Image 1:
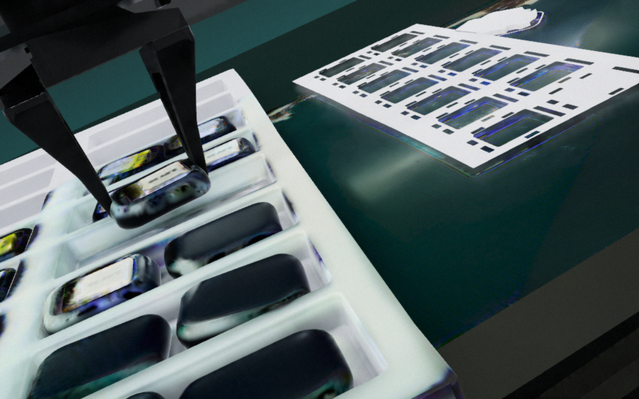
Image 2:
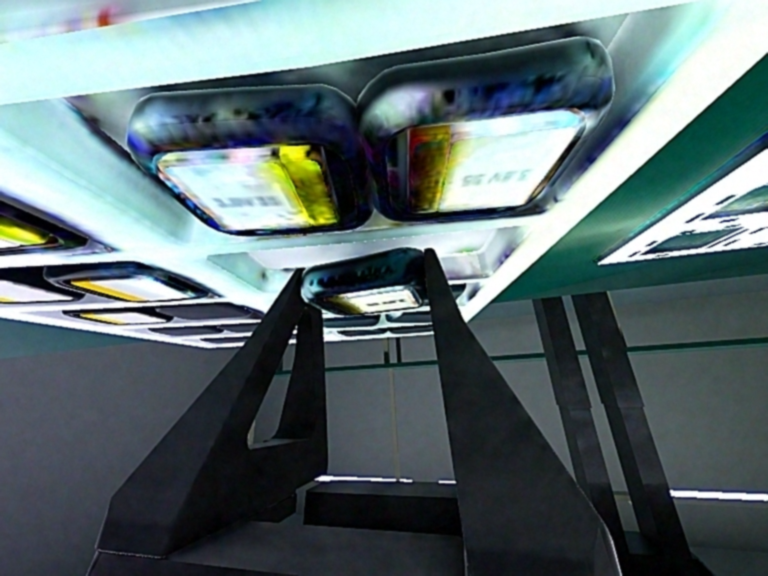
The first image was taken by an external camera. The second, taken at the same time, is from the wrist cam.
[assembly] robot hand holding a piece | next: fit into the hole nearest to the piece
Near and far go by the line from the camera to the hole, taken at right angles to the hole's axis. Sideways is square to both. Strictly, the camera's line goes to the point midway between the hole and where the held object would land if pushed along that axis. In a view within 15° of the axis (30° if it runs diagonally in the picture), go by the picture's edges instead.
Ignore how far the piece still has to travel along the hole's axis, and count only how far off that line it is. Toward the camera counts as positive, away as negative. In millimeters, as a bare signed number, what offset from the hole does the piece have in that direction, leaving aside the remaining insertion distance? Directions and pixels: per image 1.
-3.5
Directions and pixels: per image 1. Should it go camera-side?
Yes.
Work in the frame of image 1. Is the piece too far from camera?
Yes
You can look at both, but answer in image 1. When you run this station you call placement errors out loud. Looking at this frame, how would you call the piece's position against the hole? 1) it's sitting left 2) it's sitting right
2
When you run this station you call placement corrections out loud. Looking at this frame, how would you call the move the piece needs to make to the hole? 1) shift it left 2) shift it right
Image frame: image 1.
1
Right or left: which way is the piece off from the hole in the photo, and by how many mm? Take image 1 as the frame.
Right, 1.3 mm
